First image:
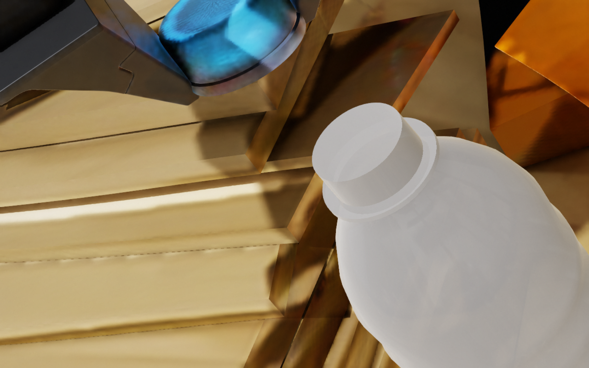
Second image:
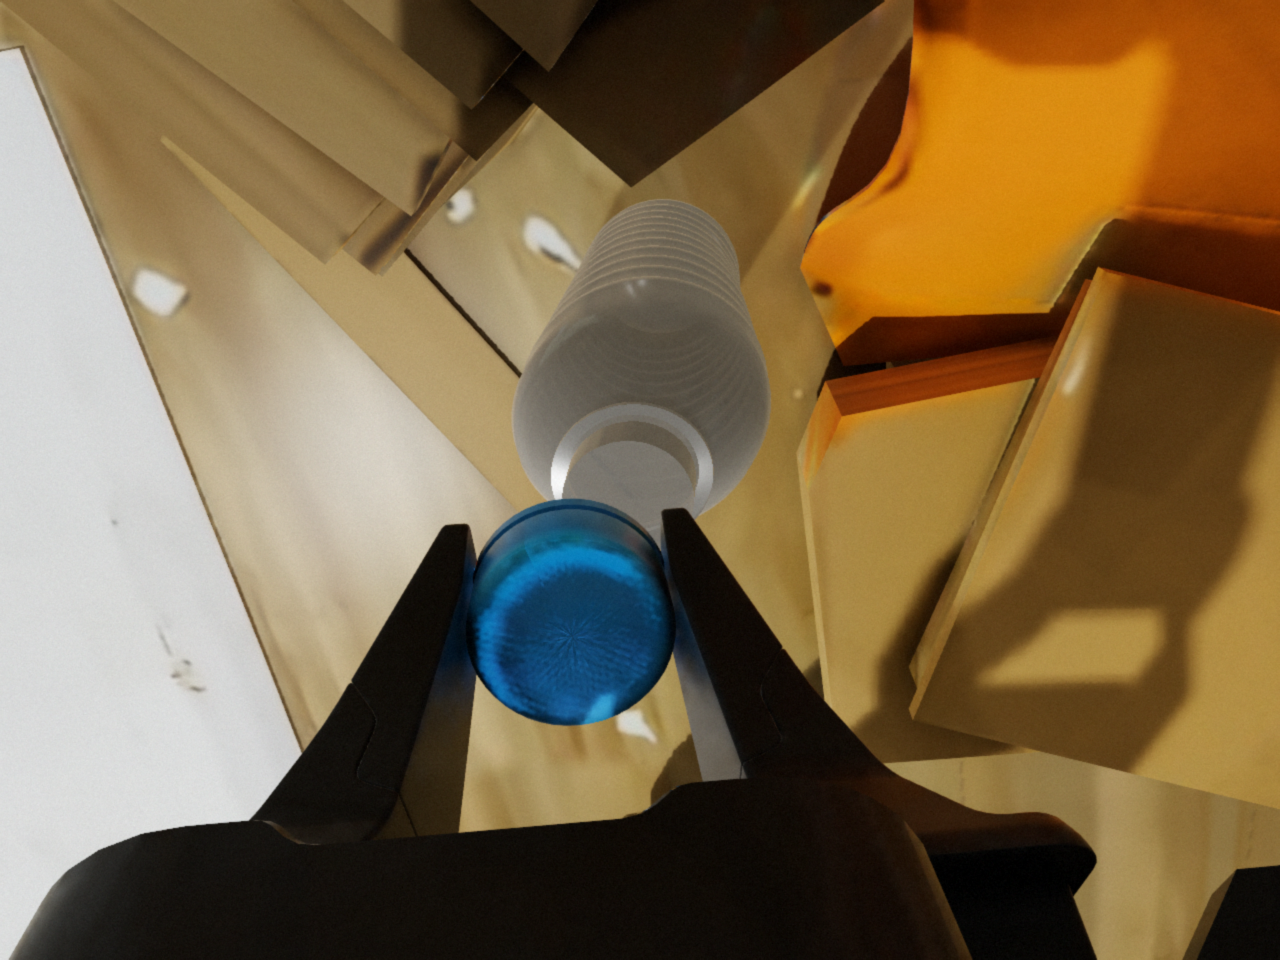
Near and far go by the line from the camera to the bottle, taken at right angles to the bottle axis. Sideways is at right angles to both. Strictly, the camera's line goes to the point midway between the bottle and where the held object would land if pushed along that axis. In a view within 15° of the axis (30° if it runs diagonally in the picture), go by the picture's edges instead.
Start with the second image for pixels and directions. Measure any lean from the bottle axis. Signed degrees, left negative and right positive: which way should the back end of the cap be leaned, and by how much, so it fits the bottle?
-4°
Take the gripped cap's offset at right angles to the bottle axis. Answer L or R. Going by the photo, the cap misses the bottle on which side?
L
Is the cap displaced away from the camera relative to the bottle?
No
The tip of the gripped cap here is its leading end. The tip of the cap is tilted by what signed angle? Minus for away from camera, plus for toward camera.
-9°
